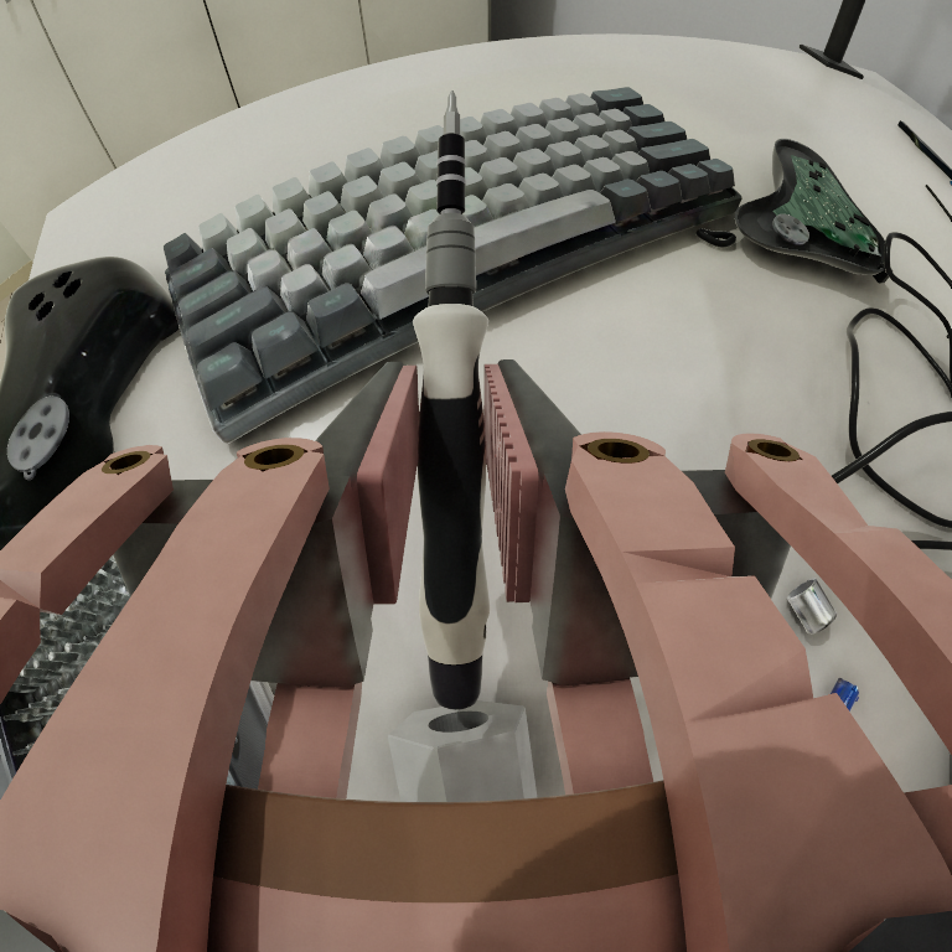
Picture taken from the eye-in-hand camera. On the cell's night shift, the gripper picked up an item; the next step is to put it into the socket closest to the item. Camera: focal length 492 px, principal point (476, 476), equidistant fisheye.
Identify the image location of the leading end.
(456, 702)
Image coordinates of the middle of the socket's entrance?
(458, 721)
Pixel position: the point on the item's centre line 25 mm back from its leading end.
(454, 613)
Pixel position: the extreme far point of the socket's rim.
(456, 712)
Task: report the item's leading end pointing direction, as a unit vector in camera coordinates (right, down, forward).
[0.01, 0.99, 0.11]
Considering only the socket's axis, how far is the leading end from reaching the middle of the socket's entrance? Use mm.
5.7 mm
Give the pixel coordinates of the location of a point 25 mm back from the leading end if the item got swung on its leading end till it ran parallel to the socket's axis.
(442, 607)
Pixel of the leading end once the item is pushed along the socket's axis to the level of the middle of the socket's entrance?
(459, 723)
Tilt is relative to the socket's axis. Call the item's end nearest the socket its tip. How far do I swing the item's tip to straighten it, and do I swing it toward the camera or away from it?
16°, toward the camera
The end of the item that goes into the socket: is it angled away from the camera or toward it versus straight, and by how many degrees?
Away from the camera, 16°
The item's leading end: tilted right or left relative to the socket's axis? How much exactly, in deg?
Left, 6°
